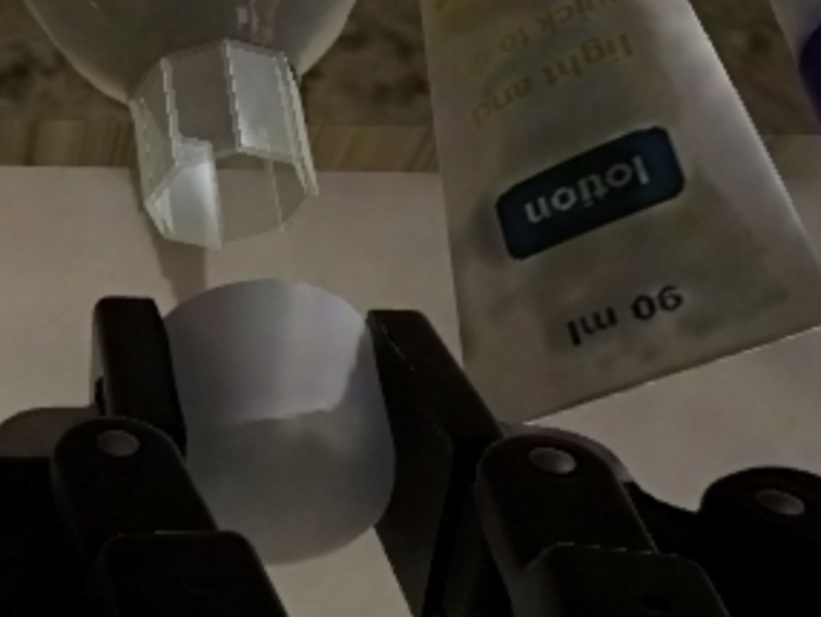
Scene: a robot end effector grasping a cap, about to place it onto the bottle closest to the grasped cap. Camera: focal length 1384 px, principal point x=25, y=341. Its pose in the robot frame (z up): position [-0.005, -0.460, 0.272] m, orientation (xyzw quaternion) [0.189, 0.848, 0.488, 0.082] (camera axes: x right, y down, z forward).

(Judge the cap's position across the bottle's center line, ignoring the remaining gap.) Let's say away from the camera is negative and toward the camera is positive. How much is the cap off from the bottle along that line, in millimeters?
+2 mm
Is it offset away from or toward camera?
Toward
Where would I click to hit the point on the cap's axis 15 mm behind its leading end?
x=269, y=456
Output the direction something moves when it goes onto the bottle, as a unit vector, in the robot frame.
[0.00, 0.00, -1.00]
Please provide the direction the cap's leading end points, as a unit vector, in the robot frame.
[0.05, 0.25, -0.97]
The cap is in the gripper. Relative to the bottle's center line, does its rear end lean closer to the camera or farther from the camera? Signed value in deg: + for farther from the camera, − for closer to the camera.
-15
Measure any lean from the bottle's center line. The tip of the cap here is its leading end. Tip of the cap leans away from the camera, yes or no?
Yes
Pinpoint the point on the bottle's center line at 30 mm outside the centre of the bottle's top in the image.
x=260, y=398
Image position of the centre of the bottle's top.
x=230, y=200
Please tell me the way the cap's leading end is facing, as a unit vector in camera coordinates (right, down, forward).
[0.01, -0.70, 0.71]
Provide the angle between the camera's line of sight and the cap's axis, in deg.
46
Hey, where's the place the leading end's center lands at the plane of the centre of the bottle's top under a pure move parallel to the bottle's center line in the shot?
x=230, y=192
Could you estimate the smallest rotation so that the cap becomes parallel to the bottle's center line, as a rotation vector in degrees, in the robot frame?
[-15, 3, 0]
